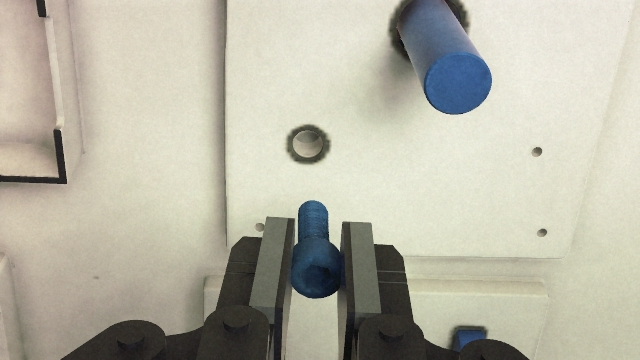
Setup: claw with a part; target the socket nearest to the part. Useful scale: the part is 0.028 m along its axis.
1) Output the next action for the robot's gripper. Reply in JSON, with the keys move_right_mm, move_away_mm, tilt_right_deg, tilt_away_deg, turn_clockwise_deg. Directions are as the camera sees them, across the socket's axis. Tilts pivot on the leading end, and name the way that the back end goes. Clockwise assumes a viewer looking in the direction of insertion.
{"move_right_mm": -0.2, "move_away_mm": -2.9, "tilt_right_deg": 1, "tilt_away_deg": 0, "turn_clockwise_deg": 0}
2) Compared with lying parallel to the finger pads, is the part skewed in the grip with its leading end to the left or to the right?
left
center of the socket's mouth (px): (307, 144)
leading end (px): (313, 212)
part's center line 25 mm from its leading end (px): (316, 270)
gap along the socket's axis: 33.1 mm
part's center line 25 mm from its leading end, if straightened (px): (317, 270)
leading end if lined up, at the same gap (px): (311, 203)
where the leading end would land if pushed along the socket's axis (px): (309, 153)
